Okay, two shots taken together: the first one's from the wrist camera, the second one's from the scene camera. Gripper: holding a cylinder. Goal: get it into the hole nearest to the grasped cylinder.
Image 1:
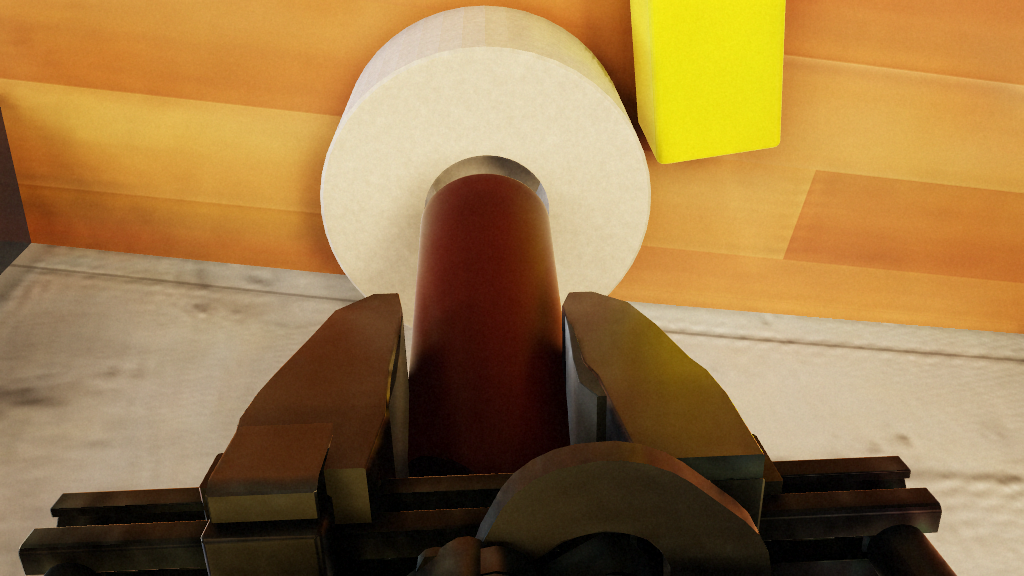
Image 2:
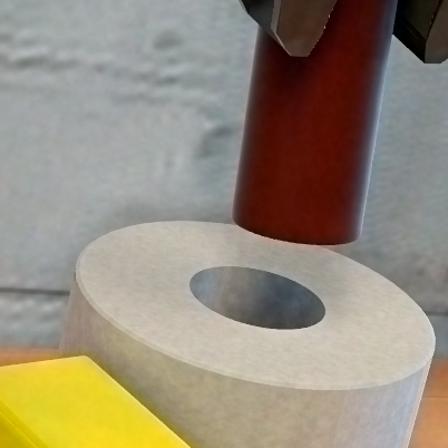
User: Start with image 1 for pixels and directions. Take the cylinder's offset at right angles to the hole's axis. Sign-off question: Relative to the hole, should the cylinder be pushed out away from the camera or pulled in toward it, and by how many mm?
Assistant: Out away from the camera, 7.0 mm
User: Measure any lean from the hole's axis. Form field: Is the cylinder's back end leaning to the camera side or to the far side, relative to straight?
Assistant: The back end leans 8.3° to the far side.
